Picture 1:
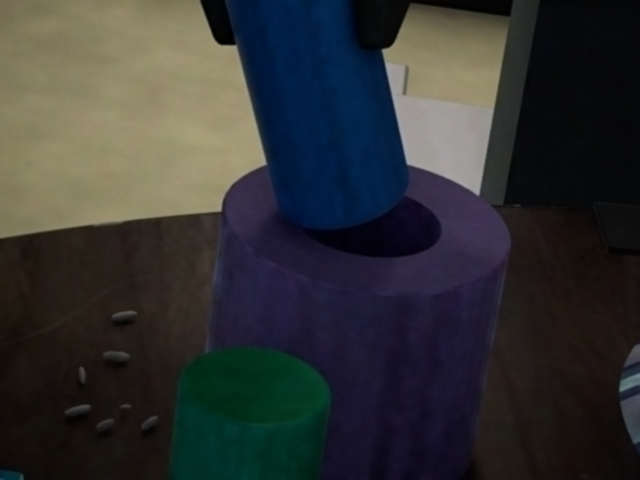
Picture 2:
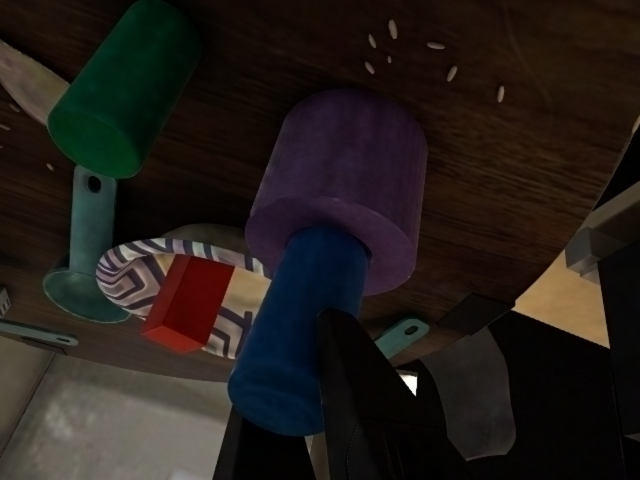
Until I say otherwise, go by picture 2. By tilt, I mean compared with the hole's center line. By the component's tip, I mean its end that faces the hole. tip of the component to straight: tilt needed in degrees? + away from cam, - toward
-20°
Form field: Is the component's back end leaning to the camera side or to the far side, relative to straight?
The back end leans 20° to the camera side.
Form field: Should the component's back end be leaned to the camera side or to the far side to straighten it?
The back end should be leaned 20° to the far side.
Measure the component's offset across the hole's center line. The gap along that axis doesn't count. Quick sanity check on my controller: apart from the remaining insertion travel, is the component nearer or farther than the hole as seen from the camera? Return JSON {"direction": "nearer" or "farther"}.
{"direction": "nearer"}
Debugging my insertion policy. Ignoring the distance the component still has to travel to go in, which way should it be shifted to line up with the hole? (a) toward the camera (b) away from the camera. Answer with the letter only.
b
